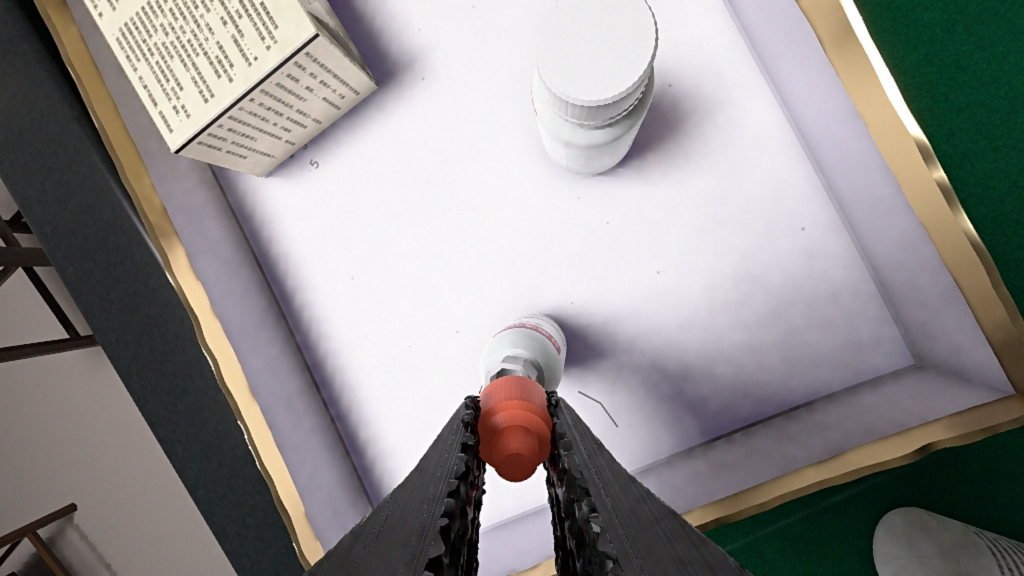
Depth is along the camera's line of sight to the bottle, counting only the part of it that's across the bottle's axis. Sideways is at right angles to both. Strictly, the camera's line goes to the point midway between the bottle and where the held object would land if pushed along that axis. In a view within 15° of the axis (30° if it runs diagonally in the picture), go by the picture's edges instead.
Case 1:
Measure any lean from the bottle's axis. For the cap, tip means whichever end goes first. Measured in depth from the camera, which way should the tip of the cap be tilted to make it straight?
Away from the camera

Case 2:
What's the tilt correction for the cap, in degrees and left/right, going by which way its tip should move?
13° right

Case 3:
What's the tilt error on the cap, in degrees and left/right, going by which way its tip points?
13° left

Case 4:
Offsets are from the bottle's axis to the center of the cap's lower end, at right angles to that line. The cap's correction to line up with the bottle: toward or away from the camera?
Toward

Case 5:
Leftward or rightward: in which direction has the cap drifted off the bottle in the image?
Rightward
